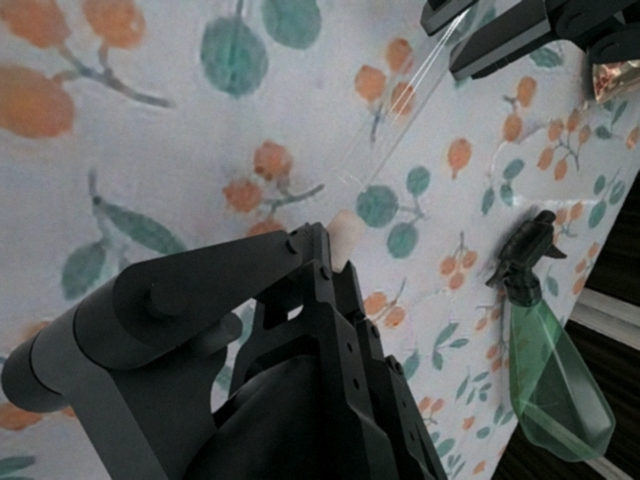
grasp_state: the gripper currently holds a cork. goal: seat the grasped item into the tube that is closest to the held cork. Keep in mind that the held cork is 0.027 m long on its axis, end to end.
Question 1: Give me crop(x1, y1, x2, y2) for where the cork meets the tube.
crop(310, 140, 440, 270)
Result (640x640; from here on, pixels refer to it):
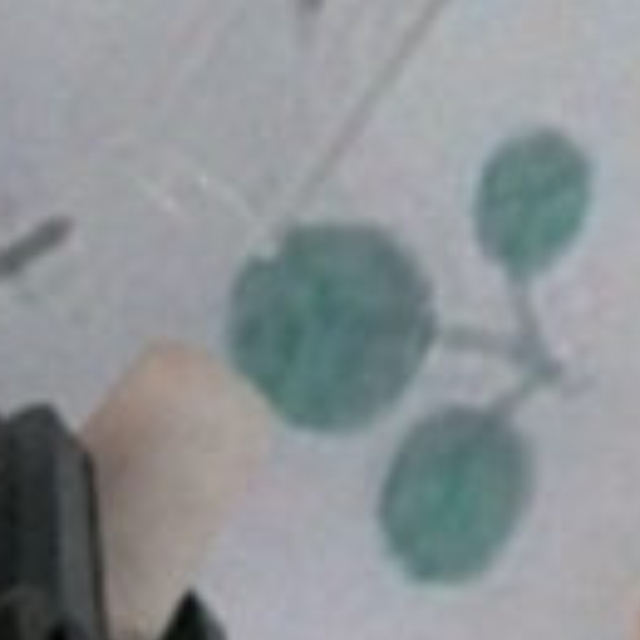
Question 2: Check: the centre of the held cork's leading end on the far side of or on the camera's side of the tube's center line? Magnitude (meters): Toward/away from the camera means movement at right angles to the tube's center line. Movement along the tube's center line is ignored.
0.0095 m to the far side
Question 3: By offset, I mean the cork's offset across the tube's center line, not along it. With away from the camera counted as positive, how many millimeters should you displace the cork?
-9.5 mm
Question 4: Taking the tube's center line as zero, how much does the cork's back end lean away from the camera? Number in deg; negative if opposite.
-16
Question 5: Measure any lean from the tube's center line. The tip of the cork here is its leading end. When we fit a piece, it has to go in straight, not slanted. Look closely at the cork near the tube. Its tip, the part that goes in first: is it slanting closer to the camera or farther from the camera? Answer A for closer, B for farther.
B
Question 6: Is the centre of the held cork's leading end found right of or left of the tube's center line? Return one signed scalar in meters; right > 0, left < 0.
0.0122
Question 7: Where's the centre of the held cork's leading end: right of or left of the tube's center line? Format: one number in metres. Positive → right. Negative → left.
0.0122
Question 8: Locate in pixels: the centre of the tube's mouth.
(190, 201)
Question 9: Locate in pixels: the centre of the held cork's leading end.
(210, 388)
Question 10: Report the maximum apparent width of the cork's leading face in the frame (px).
156
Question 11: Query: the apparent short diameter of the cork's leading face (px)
61
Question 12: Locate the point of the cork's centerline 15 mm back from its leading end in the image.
(133, 502)
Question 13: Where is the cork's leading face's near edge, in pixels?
(231, 363)
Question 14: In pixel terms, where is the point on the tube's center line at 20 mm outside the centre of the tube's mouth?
(74, 373)
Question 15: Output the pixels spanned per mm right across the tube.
10.3
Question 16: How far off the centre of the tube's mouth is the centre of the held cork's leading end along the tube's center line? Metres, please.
0.0127 m
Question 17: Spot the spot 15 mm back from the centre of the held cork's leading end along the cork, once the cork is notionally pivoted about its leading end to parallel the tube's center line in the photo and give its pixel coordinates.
(129, 507)
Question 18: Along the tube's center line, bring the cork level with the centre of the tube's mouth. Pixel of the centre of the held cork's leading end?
(279, 286)
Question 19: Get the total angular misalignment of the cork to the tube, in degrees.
16
